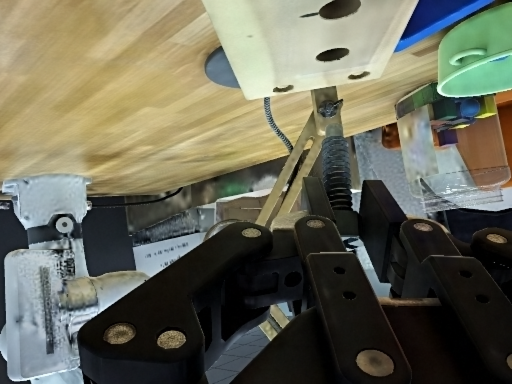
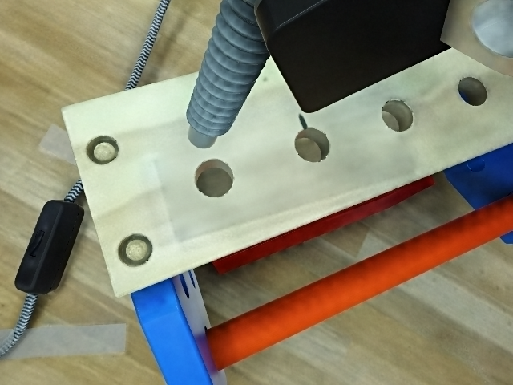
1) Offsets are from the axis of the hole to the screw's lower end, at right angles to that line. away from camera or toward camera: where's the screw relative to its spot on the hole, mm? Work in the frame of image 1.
away from camera, 1.6 mm
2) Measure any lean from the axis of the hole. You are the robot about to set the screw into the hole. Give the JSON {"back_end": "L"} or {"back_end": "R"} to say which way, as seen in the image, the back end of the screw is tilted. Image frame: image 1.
{"back_end": "L"}
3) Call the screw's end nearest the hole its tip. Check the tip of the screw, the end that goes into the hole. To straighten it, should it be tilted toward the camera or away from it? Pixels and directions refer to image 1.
Toward the camera
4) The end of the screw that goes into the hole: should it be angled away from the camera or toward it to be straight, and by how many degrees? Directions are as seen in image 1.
Toward the camera, 21°
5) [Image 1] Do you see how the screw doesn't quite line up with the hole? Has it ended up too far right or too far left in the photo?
It's ended up too far left.
